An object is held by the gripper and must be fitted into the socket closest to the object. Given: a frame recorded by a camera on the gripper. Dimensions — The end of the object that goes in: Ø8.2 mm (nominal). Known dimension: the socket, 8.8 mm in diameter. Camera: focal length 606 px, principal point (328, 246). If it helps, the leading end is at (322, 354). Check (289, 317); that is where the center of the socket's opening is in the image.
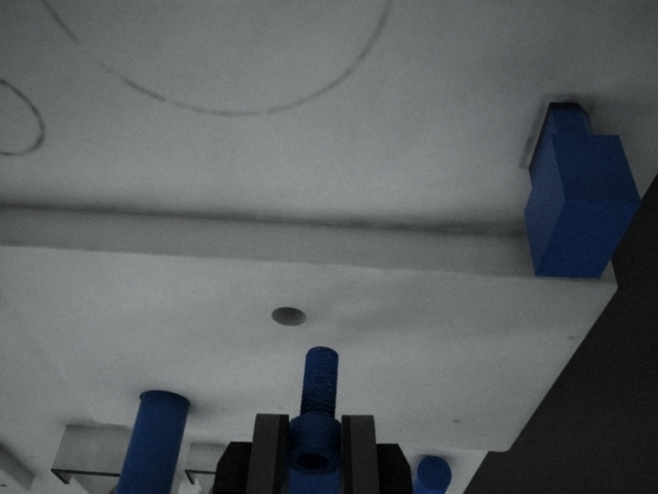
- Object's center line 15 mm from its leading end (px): (317, 406)
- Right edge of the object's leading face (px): (338, 356)
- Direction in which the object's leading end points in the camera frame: [0.06, -0.67, 0.74]
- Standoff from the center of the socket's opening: 8.9 mm
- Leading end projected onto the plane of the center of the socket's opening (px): (325, 324)
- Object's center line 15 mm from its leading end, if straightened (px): (317, 412)

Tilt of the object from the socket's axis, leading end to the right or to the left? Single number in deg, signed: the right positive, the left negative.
0

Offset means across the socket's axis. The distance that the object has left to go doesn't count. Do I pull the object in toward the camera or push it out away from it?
Pull it in toward the camera, 1.5 mm.

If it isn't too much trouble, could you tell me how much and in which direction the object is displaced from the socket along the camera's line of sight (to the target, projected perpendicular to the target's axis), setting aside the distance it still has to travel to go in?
1.5 mm away from the camera

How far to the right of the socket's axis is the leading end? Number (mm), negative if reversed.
9.4

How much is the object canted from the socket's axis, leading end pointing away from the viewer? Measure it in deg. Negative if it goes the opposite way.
10
